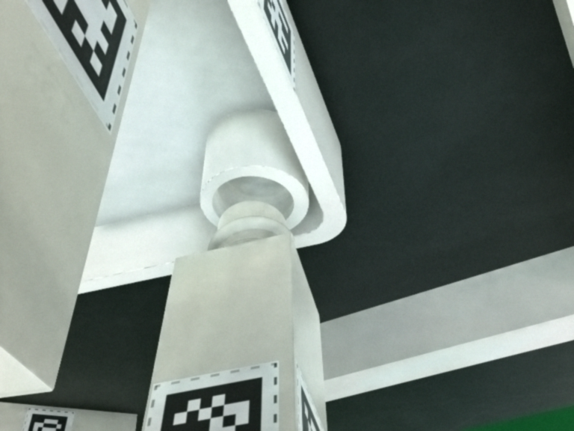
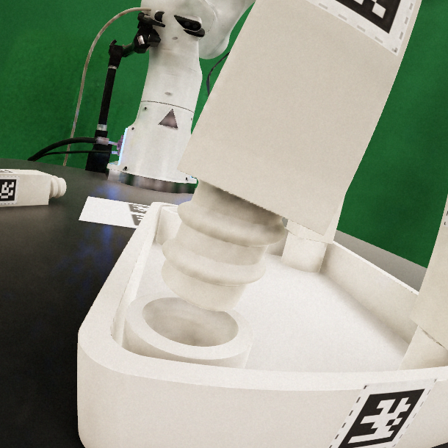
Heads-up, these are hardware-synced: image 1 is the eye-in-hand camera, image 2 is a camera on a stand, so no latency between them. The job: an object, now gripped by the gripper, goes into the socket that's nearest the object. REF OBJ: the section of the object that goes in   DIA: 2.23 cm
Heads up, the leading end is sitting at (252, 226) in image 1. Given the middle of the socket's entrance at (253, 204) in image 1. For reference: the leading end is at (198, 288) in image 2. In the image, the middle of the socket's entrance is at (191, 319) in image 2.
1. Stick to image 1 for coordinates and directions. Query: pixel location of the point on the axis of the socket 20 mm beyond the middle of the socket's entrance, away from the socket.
(250, 257)

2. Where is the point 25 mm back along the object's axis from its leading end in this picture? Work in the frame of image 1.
(249, 285)

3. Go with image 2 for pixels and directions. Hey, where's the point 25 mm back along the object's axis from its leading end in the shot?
(243, 194)

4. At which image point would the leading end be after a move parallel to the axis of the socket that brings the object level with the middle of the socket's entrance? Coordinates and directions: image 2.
(191, 319)

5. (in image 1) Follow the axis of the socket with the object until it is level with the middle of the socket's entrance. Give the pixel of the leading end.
(253, 203)

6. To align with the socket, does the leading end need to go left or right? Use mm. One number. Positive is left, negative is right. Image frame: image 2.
0

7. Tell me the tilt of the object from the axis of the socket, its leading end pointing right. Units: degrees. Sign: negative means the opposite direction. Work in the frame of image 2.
-12

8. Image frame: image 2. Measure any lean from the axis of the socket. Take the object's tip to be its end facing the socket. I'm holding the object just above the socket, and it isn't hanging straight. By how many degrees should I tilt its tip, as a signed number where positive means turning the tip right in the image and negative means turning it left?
12°

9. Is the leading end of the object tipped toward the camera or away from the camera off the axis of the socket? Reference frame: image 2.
Away
